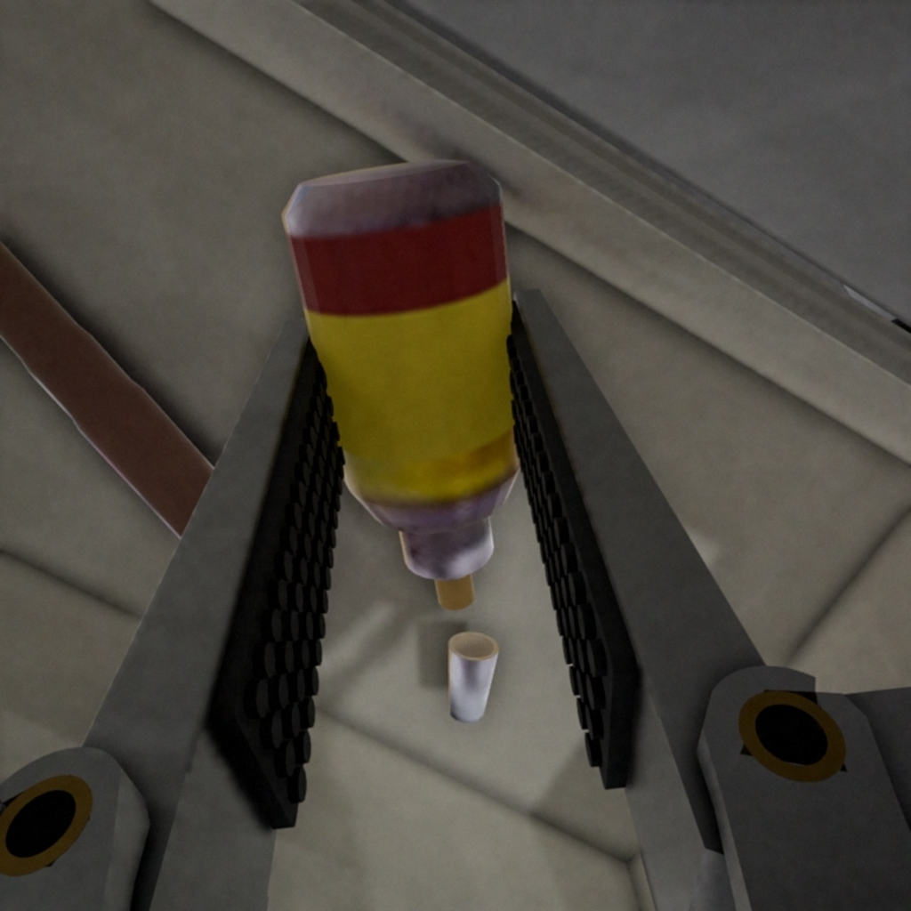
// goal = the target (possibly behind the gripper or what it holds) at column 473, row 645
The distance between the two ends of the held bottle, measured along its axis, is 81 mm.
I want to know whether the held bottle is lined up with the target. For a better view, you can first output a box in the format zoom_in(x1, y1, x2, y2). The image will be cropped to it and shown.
zoom_in(260, 410, 570, 720)
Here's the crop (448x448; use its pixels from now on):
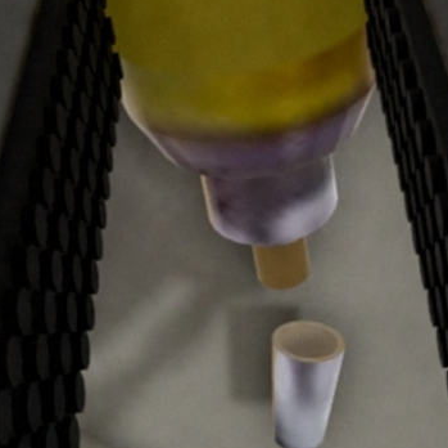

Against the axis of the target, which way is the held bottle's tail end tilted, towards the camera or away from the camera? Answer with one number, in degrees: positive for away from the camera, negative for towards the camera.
-12.0

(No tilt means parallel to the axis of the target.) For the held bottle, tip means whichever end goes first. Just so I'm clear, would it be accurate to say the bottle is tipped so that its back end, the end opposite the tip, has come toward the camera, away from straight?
Yes

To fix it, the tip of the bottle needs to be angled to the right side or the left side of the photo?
It needs to be angled to the left side.

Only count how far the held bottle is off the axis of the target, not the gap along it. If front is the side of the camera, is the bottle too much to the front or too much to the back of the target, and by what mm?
Too much to the front, 2.4 mm.

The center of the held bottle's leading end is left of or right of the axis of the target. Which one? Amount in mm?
4.6 mm left

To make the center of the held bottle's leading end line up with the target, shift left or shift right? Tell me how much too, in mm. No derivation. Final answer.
4.6 mm right
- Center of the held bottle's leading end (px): (284, 271)
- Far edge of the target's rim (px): (309, 324)

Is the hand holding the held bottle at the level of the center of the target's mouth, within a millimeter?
No
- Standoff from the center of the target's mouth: 12.0 mm
